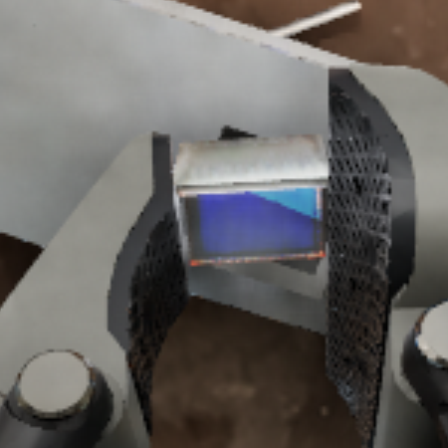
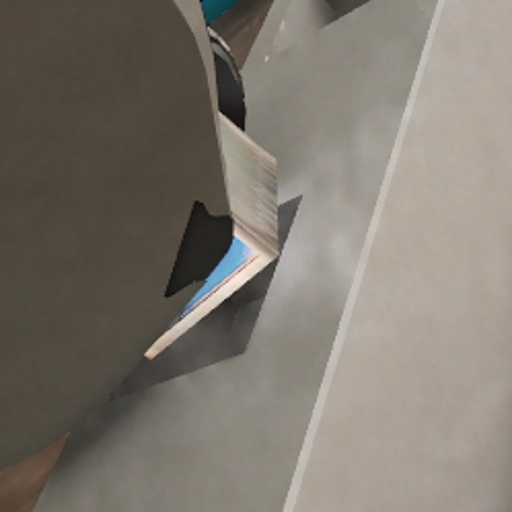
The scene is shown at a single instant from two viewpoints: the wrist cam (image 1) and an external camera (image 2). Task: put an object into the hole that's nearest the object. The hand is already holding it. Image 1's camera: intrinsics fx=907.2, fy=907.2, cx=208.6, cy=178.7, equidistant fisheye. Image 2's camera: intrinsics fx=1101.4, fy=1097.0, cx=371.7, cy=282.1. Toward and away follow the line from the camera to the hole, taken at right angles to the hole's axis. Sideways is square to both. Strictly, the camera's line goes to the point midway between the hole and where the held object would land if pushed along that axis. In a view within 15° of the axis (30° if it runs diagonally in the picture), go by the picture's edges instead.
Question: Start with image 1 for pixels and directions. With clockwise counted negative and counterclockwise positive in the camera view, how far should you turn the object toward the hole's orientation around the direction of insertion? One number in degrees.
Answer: -22.2°

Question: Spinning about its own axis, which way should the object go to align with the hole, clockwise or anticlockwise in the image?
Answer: It should go clockwise.
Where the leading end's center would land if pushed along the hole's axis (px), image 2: (228, 267)
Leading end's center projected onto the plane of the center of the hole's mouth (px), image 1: (254, 196)
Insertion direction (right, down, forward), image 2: [0.61, 0.61, 0.50]

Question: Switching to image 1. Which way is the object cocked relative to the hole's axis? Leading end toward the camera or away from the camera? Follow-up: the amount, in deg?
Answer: Toward, 3.4°

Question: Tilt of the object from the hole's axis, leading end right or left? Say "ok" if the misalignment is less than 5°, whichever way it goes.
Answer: ok
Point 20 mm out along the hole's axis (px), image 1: (279, 256)
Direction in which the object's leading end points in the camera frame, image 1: [0.04, -0.30, 0.95]
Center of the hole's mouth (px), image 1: (273, 215)

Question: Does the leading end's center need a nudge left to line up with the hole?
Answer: No

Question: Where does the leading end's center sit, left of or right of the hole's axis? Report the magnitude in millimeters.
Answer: Left, 2.8 mm
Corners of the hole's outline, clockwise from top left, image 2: (177, 252), (303, 193), (244, 352), (108, 402)
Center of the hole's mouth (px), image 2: (207, 296)
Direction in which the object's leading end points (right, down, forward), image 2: [0.66, 0.59, 0.47]
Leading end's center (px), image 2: (216, 255)
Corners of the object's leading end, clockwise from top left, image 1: (180, 142), (320, 133), (325, 254), (191, 262)
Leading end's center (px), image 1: (254, 199)
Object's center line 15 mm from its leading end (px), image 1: (255, 234)

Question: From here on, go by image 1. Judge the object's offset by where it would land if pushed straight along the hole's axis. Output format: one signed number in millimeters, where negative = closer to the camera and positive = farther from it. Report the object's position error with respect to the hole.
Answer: -3.4

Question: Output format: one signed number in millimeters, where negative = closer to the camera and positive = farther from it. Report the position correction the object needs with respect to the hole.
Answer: 3.4

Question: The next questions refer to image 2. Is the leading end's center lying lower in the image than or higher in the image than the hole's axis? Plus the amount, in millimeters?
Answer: Higher, 4.2 mm

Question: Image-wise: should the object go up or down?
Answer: Down

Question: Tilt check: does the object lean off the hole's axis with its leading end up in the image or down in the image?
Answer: Up

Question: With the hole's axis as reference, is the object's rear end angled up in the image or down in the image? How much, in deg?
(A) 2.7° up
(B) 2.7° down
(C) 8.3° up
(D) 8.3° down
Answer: B

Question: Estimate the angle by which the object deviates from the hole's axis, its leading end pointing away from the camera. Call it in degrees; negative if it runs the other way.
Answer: -2.1
